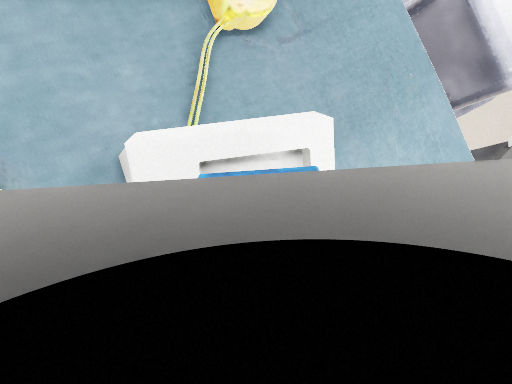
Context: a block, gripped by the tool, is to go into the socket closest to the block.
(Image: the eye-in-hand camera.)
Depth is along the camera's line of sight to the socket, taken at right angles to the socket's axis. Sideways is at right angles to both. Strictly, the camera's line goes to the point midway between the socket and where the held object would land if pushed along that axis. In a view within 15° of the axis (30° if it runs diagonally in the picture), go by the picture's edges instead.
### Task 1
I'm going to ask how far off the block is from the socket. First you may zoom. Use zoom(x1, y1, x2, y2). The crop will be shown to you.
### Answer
zoom(140, 130, 340, 330)
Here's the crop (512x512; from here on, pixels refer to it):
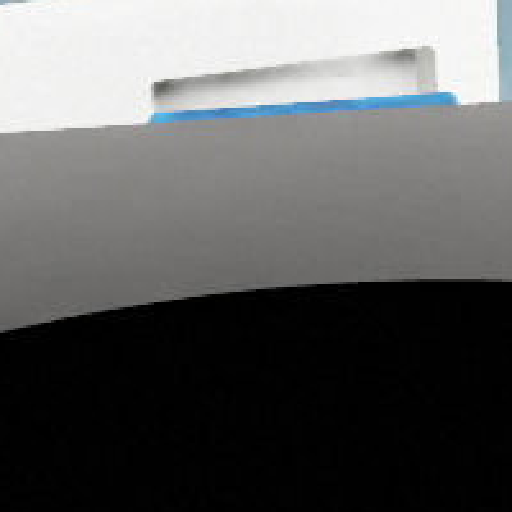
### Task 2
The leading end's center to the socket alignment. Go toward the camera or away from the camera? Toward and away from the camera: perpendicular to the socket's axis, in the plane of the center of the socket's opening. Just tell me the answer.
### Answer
Toward
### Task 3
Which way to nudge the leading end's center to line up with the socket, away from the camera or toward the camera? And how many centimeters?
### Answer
Toward, 0.3 cm
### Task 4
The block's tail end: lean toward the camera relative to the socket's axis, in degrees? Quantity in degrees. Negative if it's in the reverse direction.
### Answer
-8
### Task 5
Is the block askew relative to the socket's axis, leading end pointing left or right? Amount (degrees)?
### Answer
Right, 12°
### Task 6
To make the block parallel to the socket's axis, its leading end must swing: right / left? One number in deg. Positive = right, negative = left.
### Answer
-12
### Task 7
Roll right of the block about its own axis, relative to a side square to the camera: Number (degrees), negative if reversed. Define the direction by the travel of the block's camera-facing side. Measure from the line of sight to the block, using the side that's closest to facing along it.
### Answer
-3
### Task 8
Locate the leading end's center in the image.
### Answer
(312, 232)
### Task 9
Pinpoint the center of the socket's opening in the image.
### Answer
(307, 198)
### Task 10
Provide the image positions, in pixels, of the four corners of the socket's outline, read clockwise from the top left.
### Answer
(148, 81), (435, 44), (449, 301), (188, 342)
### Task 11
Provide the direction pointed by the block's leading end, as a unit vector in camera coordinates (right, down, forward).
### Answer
[0.00, -0.49, 0.87]
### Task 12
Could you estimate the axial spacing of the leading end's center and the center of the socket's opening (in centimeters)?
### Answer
1.2 cm
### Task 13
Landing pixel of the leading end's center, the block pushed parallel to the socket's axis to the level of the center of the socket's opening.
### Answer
(304, 211)
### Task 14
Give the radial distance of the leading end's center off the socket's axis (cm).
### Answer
0.3 cm
